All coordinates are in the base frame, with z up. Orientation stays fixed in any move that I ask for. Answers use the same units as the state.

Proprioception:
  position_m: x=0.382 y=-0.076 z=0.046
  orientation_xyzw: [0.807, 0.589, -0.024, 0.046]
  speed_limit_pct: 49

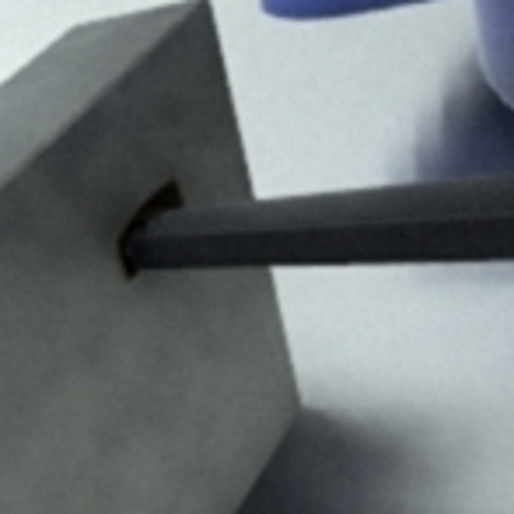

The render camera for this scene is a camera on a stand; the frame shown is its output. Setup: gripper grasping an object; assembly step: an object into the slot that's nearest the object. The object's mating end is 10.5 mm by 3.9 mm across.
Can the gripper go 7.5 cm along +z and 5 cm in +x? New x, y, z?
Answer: x=0.432 y=-0.076 z=0.121
